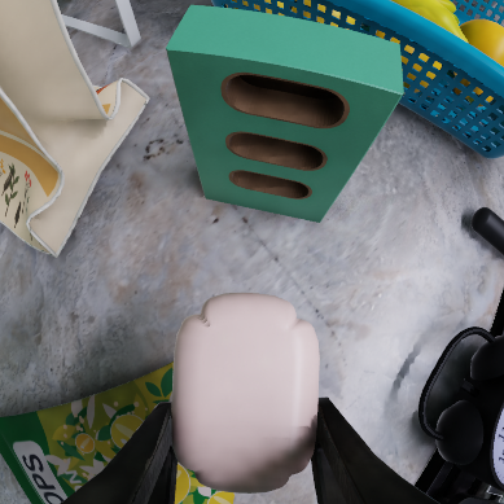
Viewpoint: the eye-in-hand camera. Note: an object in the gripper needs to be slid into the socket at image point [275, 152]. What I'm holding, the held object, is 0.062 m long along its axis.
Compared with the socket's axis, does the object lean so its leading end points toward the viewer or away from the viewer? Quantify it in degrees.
1° away
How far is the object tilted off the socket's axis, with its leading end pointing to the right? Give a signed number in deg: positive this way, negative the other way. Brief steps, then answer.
Leading end at [248, 293]
50 mm back along its center line: [242, 456]
If it were straight, that would be at [212, 451]
The difference has a component of 29.7 px to the right
At about 3.43 px/mm, that's 29.7 / 3.43 = 8.7 mm
Its rear end leans asin(8.7 / 50) = 10° that way, so its leading end points to the left
=> -10
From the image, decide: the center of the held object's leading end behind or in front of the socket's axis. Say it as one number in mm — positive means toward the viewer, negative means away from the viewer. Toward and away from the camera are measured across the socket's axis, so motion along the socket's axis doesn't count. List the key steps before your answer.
Leading end at [248, 293], socket at [275, 152]
Gap along the axis ≈ 65.3 mm
Pushed straight in, it lands at [287, 114]
Its miss has a component of 39.4 px toward the viewer
Scale that way ≈ 1.36 px/mm
Offset = 39.4 / 1.36 = 29.0 mm
=> 29.0
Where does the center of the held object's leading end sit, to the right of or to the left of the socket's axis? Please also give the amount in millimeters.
1.4 mm right
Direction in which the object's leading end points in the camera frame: [0.04, -0.94, 0.35]
